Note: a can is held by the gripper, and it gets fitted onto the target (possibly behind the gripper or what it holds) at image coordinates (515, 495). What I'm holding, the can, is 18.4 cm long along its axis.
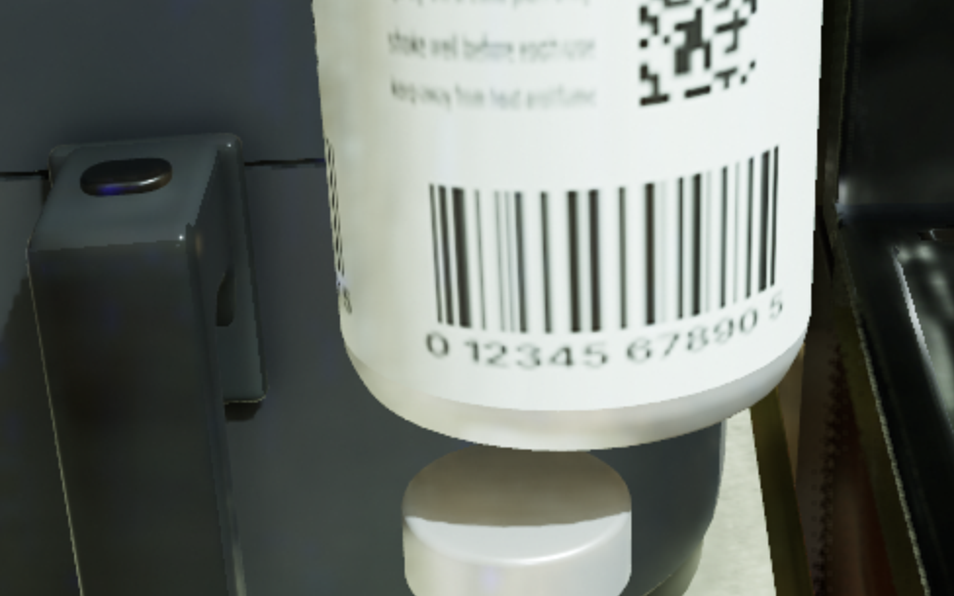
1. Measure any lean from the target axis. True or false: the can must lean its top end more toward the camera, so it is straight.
True
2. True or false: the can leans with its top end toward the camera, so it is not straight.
False
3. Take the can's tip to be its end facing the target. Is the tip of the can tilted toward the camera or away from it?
toward
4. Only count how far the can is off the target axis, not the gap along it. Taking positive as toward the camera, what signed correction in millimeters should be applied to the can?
+13 mm
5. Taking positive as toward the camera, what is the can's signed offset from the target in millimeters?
-13 mm
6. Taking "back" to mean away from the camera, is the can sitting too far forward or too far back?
too far back
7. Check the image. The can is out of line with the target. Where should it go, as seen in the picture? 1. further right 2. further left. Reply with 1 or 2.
2
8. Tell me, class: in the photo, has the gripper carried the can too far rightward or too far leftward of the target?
It has carried it too far rightward.
